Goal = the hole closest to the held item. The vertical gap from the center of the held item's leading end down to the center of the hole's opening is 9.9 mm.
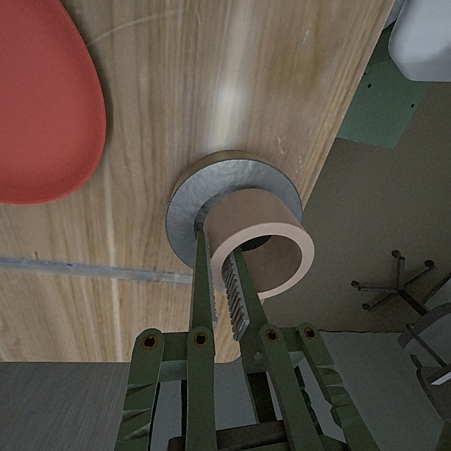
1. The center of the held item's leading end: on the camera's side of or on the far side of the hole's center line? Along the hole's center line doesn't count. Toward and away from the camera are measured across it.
camera's side

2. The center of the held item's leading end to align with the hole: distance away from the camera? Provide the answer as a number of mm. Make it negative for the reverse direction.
4

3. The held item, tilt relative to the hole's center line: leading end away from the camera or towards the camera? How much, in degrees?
towards, 6°

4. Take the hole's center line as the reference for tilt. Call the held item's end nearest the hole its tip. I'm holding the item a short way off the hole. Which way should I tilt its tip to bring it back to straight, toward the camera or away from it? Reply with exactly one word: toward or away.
away
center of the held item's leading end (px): x=246, y=227
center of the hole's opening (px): x=235, y=228
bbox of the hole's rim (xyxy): [193, 188, 276, 261]
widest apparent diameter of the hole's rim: 84 px
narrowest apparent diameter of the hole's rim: 71 px
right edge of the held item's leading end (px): x=287, y=213
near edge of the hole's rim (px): x=223, y=191
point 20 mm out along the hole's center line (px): x=238, y=240
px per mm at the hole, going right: 1.0
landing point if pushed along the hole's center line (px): x=244, y=222
